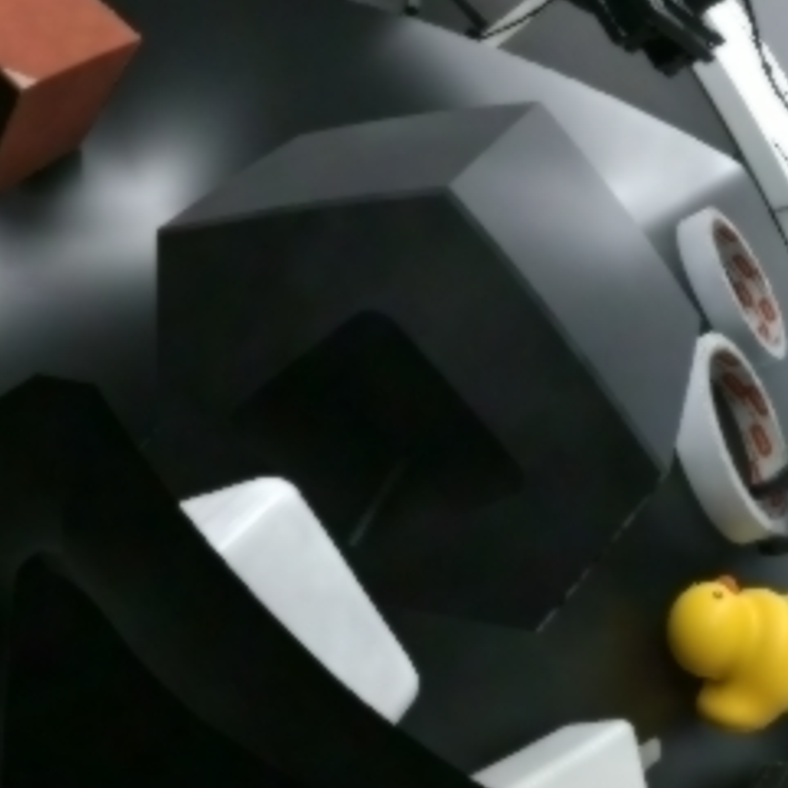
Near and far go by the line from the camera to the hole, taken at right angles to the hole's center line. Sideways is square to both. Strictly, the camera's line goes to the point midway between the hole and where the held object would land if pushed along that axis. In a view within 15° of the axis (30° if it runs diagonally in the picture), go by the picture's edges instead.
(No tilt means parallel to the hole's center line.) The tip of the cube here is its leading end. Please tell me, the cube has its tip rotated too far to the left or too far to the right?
Too far to the right.

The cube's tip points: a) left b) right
b

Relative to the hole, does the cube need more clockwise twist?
No.

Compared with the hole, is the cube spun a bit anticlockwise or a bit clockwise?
clockwise

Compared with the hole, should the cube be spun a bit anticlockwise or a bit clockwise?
anticlockwise
